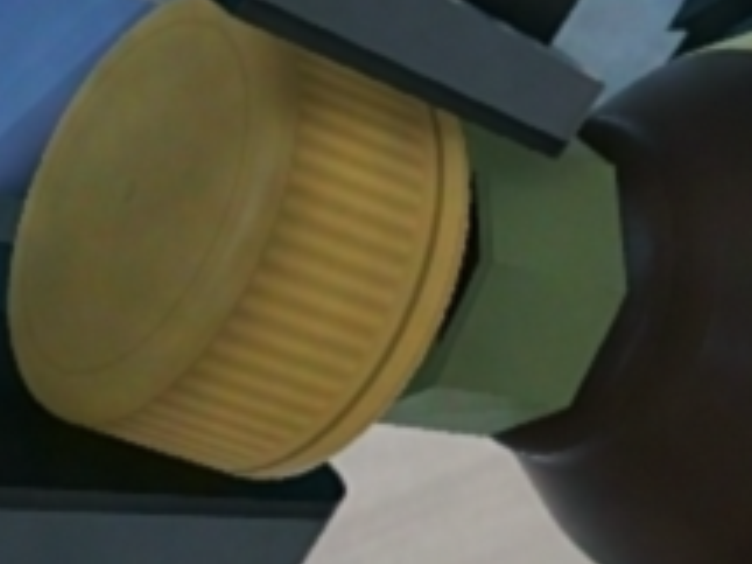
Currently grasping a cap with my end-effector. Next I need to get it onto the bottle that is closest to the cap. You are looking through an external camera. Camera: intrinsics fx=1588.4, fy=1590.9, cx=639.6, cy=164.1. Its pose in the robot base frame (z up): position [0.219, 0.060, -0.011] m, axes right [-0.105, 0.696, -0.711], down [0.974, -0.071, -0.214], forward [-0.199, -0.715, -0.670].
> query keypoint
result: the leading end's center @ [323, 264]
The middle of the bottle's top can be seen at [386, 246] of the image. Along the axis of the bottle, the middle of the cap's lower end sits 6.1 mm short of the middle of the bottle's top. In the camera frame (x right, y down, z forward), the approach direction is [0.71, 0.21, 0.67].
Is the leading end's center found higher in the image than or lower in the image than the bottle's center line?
lower

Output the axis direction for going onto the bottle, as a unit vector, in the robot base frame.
[0.00, 0.00, -1.00]

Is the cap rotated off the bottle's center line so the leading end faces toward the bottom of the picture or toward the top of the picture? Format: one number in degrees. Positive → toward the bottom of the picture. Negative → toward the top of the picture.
8

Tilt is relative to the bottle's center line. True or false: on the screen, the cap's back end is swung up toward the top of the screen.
True

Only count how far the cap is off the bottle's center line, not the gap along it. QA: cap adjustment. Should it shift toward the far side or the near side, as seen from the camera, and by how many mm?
Far side, 2 mm

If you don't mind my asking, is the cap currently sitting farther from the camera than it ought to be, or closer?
closer

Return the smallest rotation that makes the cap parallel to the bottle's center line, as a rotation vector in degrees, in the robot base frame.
[4, 7, 0]

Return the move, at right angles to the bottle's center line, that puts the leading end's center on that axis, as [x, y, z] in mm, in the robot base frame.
[-2.5, -1.4, 0.0]

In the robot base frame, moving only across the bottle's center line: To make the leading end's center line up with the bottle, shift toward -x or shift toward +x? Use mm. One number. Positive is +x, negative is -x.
-3

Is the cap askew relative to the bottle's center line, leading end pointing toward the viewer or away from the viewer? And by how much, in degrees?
3 degrees away

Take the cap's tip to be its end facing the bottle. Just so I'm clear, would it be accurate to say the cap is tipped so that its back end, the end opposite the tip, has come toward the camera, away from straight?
Yes

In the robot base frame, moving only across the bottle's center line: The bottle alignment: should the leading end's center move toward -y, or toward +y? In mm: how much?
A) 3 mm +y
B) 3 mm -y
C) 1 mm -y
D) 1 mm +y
C
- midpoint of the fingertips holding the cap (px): [331, 247]
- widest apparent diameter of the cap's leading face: 442 px
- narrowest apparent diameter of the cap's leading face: 253 px
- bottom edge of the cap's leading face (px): [248, 477]
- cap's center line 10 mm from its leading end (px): [210, 220]
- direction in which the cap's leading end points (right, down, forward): [0.64, 0.34, 0.69]
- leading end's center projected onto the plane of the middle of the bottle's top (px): [392, 278]
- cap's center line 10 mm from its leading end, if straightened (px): [200, 239]
